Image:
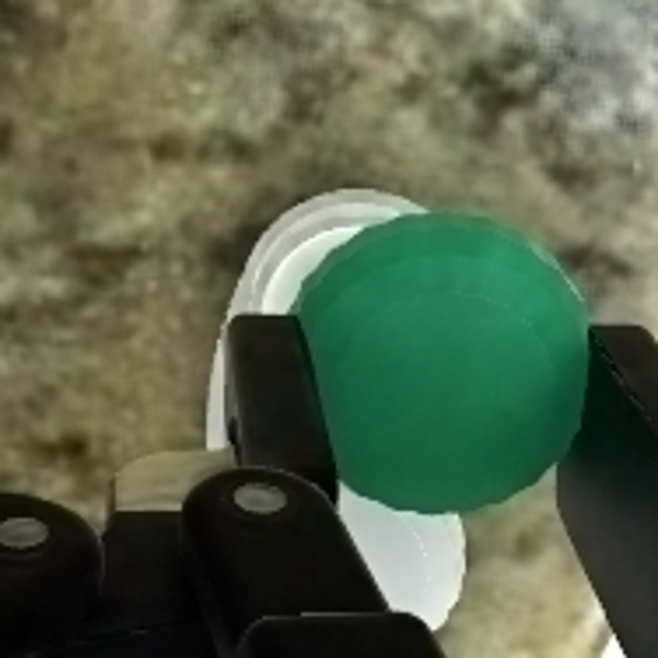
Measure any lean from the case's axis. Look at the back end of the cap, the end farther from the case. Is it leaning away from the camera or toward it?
Away
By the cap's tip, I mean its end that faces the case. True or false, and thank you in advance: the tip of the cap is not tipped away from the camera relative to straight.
True
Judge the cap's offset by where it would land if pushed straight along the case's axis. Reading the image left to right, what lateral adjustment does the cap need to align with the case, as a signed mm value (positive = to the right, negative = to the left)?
-8 mm
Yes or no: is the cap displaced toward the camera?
Yes
